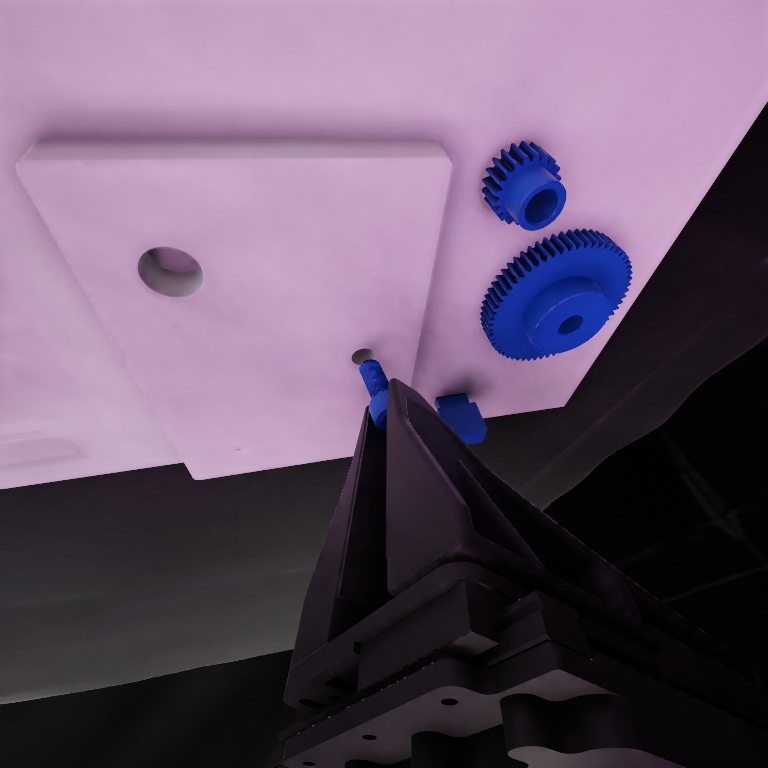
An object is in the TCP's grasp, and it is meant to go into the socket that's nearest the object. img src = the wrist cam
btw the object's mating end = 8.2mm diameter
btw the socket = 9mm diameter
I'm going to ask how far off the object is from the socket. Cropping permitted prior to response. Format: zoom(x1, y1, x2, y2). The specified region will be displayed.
zoom(330, 300, 460, 430)
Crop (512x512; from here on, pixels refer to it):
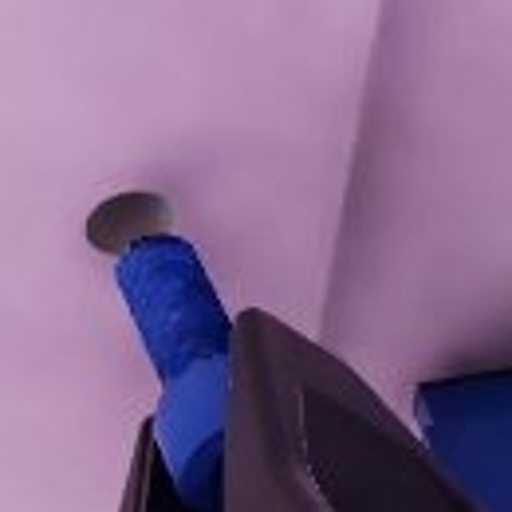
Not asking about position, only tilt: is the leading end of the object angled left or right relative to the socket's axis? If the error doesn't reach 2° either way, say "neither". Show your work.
Leading end at (154, 262)
20 mm back along its center line: (219, 402)
If it were straight, that would be at (198, 422)
The difference has a component of 25.8 px right
At about 11.12 px/mm, that's 25.8 / 11.12 = 2.3 mm
Its tail end leans asin(2.3 / 20) = 7° that way, so its leading end points left
Answer: left
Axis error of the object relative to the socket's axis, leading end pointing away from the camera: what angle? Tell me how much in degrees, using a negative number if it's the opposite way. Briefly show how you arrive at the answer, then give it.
If it were straight, the object would be seen about 48° from end-on
It's seen about 43° from end-on
Its tail end leans 48 - 43 = 5° toward the camera, so its leading end points away from the camera
Answer: +5
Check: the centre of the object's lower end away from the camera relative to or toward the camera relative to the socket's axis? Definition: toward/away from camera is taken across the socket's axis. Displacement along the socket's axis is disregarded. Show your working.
Leading end at (154, 262), socket at (131, 225)
Gap along the axis ≈ 7.3 mm
Pushed straight in, it lands at (140, 210)
Its miss has a component of 11.9 px toward the camera
Scale that way ≈ 6.79 px/mm
Offset = 11.9 / 6.79 = 1.8 mm
Answer: toward
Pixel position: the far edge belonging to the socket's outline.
(139, 254)
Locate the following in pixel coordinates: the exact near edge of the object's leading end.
(145, 232)
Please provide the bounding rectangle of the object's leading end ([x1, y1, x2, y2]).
[114, 229, 194, 295]
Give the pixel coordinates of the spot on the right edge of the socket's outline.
(174, 213)
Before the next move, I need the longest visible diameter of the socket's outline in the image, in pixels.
89
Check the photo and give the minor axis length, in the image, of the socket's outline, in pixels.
61
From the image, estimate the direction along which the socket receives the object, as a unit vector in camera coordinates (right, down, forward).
[-0.22, -0.75, 0.63]
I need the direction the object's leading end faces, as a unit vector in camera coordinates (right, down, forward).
[-0.32, -0.65, 0.69]
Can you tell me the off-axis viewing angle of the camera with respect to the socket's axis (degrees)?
47
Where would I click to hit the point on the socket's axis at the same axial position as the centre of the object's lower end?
(145, 277)
